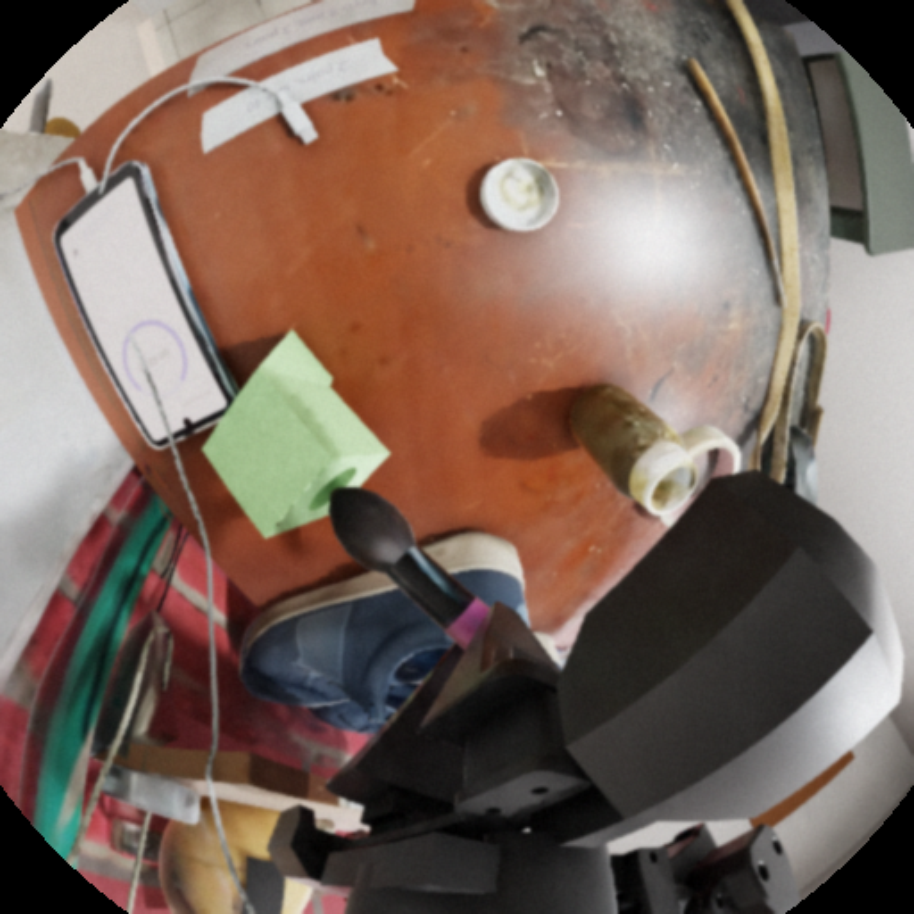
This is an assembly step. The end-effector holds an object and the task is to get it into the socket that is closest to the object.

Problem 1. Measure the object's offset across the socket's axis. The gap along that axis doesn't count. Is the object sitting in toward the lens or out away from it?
in
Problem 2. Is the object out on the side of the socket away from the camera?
No
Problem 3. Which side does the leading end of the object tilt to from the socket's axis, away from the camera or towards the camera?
Away
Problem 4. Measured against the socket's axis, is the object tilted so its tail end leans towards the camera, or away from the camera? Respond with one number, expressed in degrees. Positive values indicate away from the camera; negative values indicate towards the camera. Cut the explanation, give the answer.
-8.4
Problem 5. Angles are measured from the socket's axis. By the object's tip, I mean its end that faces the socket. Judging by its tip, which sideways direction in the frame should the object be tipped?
Right
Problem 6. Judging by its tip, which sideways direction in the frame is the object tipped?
Left
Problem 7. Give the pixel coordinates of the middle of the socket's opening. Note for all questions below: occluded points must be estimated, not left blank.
(332, 489)
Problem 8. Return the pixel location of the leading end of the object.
(334, 492)
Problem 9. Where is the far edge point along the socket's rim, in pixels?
(337, 495)
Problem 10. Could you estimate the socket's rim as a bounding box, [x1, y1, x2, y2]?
[308, 468, 356, 510]
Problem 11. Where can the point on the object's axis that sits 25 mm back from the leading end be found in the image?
(376, 534)
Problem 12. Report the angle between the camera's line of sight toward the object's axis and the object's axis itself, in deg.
68.1
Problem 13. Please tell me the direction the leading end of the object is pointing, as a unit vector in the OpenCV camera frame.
[-0.74, -0.64, 0.21]
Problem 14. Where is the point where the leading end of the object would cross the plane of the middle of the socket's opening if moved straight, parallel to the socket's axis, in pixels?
(329, 485)
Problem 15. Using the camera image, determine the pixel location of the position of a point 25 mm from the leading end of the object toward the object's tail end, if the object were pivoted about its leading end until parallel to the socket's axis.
(375, 537)
